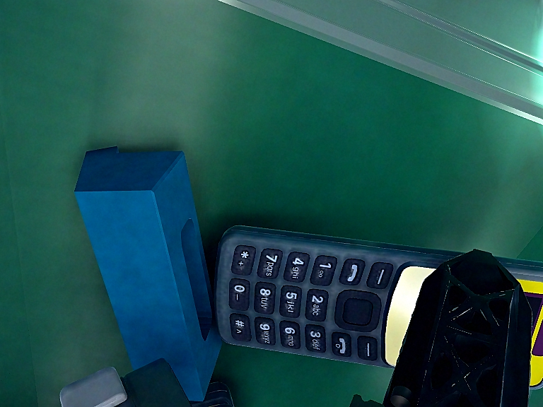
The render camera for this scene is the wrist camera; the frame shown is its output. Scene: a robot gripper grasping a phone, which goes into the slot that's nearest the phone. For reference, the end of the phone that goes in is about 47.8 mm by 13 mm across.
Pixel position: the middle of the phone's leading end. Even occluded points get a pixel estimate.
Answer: (216, 282)
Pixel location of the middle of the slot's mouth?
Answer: (198, 281)
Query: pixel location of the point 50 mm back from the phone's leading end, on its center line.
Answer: (349, 301)
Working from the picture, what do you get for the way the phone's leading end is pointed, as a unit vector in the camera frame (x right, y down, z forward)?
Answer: [-0.99, -0.11, 0.12]
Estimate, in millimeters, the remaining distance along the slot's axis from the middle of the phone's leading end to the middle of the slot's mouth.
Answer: 3.2 mm
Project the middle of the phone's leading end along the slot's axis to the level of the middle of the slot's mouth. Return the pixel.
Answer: (208, 282)
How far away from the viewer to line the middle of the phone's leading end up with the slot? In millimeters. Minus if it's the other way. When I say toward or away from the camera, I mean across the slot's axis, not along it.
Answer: -11.6
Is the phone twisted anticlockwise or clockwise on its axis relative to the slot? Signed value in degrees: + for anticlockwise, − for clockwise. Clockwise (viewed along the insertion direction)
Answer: -7
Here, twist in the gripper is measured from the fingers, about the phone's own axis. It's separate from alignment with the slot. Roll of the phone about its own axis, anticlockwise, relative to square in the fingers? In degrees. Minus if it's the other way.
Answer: -11
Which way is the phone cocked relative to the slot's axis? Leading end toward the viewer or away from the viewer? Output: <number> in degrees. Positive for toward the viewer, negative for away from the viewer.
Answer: 5
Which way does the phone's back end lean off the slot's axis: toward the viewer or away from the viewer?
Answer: Away
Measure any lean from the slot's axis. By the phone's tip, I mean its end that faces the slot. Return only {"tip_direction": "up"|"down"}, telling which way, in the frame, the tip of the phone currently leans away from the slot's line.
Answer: {"tip_direction": "up"}
